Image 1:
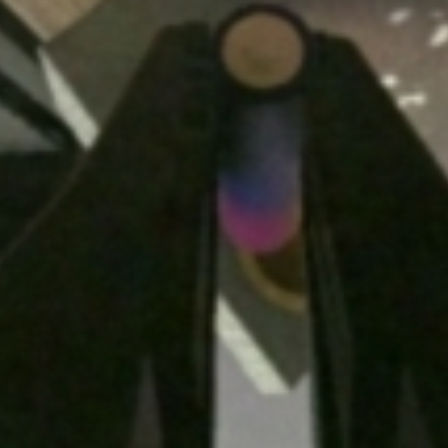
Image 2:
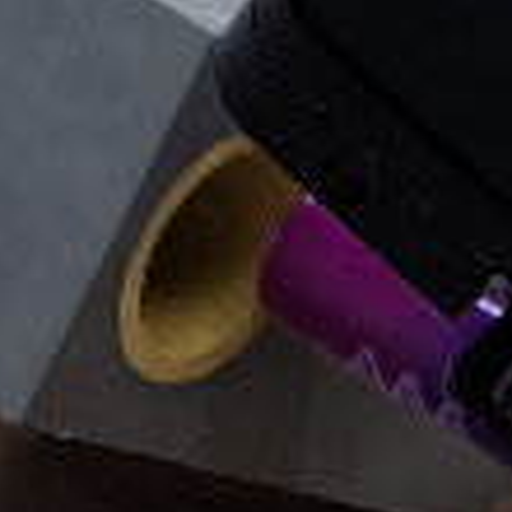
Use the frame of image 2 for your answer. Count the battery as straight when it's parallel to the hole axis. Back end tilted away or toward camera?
away
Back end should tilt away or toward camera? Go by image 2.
toward
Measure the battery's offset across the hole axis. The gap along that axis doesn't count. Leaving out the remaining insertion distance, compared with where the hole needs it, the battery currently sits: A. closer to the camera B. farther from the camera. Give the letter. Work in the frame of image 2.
B
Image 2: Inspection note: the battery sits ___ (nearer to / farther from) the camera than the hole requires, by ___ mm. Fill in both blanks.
Farther from, 5.0 mm
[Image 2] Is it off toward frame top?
Yes
